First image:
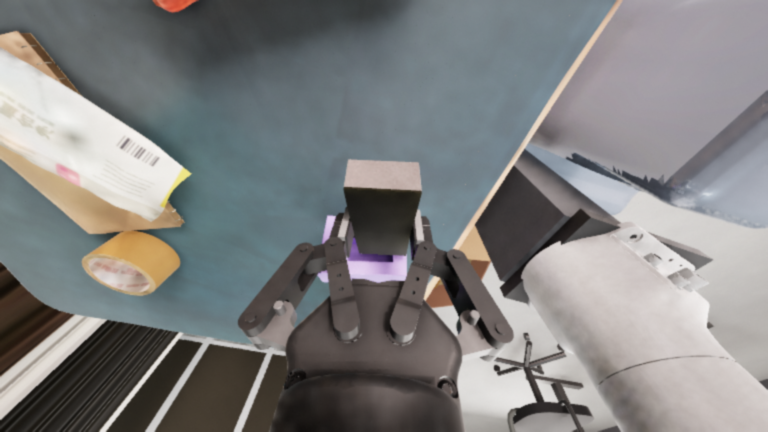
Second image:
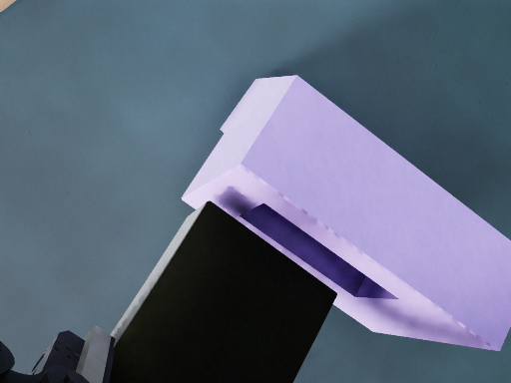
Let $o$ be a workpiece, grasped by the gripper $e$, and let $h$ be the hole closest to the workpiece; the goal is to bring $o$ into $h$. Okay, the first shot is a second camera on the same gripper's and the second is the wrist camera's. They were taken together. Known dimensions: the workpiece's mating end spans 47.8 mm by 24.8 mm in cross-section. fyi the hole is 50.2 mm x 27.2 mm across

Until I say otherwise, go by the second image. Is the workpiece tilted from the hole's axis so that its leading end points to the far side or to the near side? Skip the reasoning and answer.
far side
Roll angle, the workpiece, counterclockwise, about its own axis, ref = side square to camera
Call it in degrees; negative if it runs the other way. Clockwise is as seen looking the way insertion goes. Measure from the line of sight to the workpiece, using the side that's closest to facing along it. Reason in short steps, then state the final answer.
Across its leading end, its midline runs from (196, 205) to (318, 294)
Square to the camera, that would run from (192, 211) to (326, 292)
So it's rolled about 17° clockwise
=> -17
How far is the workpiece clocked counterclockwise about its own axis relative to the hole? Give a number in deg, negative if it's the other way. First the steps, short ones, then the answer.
Across its leading end, its midline runs from (196, 205) to (318, 294)
Matched to the hole, that would run from (195, 206) to (319, 294)
So it's rolled about 1° clockwise
=> -1
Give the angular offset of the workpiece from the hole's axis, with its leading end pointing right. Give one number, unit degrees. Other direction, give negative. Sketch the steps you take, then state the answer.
Leading end at (259, 251)
30 mm back along its center line: (207, 338)
If it were straight, that would be at (206, 338)
The difference has a component of 0.3 px right
At about 3.48 px/mm, that's 0.3 / 3.48 = 0.1 mm
Its back end leans asin(0.1 / 30) = 0° that way
=> 0
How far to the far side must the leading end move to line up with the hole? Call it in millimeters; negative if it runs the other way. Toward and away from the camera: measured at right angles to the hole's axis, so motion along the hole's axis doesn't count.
1.1
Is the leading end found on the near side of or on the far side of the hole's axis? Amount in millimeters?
near side, 1.1 mm
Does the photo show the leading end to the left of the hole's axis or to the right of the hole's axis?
left
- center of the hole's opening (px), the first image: (369, 249)
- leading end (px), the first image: (383, 243)
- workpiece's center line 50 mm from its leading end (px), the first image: (383, 220)
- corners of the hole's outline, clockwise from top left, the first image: (347, 237), (393, 238), (393, 262), (344, 260)
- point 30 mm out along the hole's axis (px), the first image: (367, 236)
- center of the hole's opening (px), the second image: (313, 254)
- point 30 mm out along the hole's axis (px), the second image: (265, 340)
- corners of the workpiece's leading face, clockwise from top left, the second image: (184, 211), (209, 199), (338, 293), (300, 295)
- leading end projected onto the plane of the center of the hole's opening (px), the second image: (272, 229)
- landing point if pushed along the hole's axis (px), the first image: (383, 246)
